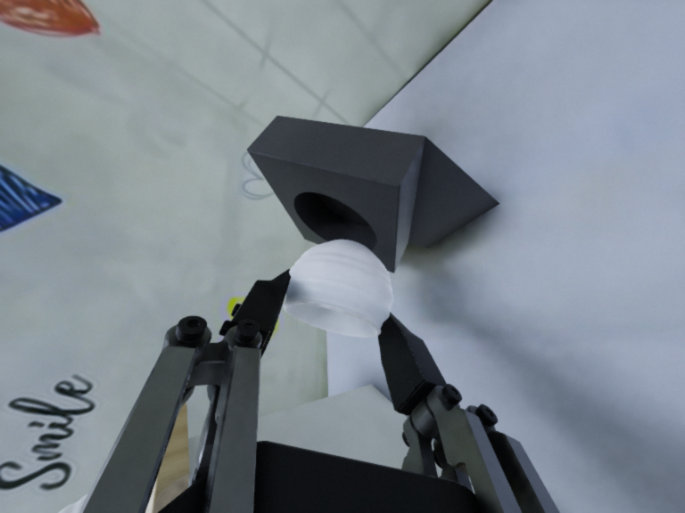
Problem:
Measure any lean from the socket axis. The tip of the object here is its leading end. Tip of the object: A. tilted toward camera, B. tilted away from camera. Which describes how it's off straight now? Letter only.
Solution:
B

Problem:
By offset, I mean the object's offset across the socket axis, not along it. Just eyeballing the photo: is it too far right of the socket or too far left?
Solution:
It's too far right.

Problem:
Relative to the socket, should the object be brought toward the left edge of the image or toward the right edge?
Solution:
It should be brought toward the left edge.

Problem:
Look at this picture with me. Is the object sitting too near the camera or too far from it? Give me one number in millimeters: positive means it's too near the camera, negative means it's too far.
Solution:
+15.1 mm

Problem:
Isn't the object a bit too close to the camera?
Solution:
Yes

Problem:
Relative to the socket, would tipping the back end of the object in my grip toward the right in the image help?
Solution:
No
